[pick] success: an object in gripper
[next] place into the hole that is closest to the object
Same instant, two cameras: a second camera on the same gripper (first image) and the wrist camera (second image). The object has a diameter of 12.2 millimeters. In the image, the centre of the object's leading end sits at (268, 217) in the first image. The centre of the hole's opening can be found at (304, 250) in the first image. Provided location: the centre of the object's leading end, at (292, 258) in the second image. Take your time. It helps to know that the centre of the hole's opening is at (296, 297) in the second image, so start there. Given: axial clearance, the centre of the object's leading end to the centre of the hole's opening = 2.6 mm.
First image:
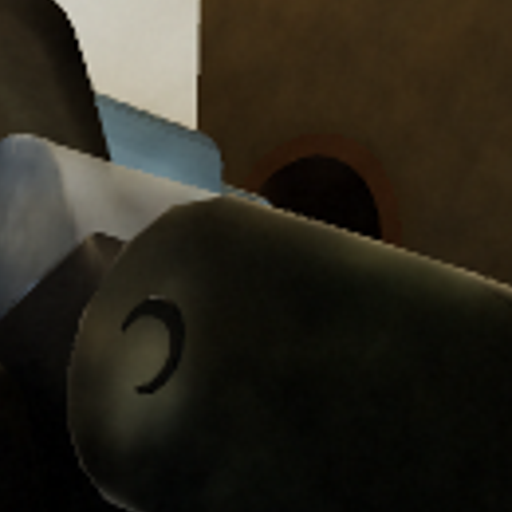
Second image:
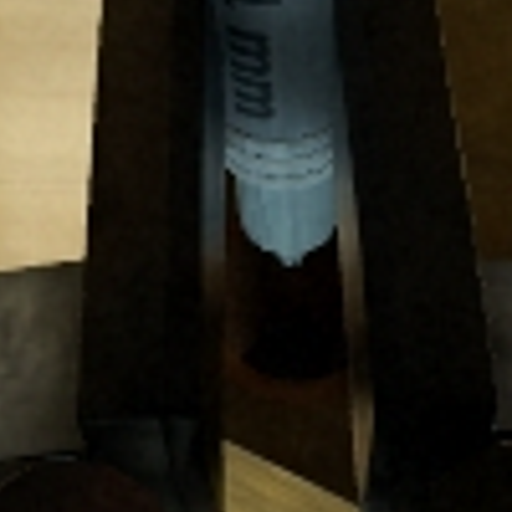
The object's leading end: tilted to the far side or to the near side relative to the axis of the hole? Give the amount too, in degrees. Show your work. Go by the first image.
If it were straight, the object would be seen about 45° from end-on
It's seen about 49° from end-on
Its rear end leans 49 - 45 = 4° to the far side, so its leading end points to the near side
Final answer: near side, 4°
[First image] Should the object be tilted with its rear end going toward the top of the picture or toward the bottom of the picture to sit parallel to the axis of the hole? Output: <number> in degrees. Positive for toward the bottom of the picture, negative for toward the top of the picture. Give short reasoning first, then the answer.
Leading end at (268, 217)
10 mm back along its center line: (176, 183)
If it were straight, that would be at (180, 192)
The difference has a component of 7.8 px toward the top of the picture
At about 12.87 px/mm, that's 7.8 / 12.87 = 0.6 mm
Its rear end leans asin(0.6 / 10) = 3° that way, so its leading end points toward the bottom of the picture
Final answer: 3
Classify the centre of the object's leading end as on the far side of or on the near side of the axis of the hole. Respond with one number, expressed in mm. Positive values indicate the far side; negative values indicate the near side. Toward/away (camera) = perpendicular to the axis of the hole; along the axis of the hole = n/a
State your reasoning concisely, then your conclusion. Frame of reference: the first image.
The first image: leading end at (268, 217), hole at (304, 250)
The second image: leading end at (292, 258), hole at (296, 297)
Let g be the gap along the axis, d the offset away from the first image's camera, and s the offset downward in the first image
s ≈ -1.8 mm
In the first image it looks 3.4 mm out along the axis: 0.69 g + 0.73 d + 0.01 s = 3.4
In the second image it looks -0.2 mm across the axis (right is positive): -0.66 d - 0.75 s = -0.2
Solving: g = 2.5 mm, d = 2.3 mm
Final answer: 2.3
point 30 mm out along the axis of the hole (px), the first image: (20, 172)
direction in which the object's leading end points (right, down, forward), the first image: [0.79, 0.30, 0.53]
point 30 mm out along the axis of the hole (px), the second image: (289, 159)
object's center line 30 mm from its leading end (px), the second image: (281, 79)
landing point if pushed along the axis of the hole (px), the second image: (292, 268)
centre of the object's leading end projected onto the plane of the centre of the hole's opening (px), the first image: (290, 223)
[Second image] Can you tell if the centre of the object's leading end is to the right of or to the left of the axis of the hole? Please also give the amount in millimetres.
left, 0.2 mm
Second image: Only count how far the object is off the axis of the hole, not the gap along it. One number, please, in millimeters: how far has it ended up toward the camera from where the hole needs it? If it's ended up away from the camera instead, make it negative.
-2.9 mm
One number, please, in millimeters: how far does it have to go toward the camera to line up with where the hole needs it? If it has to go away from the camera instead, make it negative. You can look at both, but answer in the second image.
+2.9 mm
